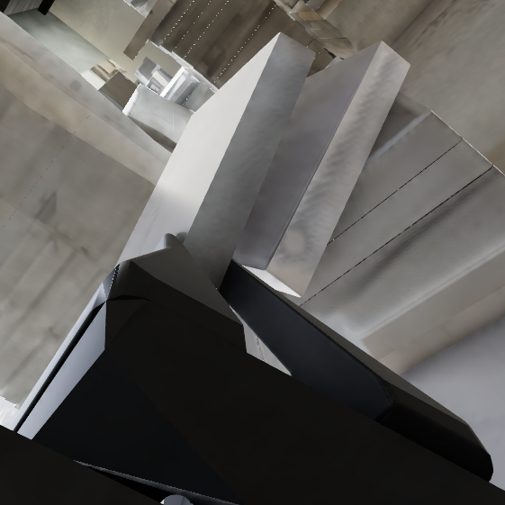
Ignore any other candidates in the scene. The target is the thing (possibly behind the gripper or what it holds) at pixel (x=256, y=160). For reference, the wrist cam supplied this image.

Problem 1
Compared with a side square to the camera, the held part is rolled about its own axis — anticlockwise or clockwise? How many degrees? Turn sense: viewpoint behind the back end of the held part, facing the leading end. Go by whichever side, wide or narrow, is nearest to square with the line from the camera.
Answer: Anticlockwise, 18 deg
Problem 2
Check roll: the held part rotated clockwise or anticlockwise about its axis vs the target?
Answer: Anticlockwise
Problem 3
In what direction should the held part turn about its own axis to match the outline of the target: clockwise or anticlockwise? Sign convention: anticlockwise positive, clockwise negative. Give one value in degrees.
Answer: -3
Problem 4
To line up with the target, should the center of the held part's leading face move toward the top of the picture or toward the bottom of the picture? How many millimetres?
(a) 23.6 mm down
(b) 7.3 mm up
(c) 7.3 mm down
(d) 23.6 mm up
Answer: d
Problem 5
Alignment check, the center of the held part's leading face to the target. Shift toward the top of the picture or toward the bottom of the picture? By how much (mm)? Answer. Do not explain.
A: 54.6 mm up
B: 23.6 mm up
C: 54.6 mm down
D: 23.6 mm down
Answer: B
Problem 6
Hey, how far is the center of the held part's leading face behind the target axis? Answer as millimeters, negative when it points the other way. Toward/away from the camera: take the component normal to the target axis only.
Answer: -10.9
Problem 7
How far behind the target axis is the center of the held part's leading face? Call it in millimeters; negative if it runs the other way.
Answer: -10.9
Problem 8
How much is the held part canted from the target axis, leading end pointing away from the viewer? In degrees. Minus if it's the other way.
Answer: -2
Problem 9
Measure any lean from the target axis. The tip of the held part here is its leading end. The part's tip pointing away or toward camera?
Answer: toward
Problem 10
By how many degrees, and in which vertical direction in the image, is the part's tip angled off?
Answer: 7° up
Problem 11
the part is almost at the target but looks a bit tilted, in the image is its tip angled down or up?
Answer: its tip is angled up.
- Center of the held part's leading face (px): [209, 192]
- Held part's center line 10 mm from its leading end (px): [189, 181]
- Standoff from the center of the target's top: 11.2 mm
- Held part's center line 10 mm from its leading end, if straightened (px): [191, 178]
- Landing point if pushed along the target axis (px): [230, 207]
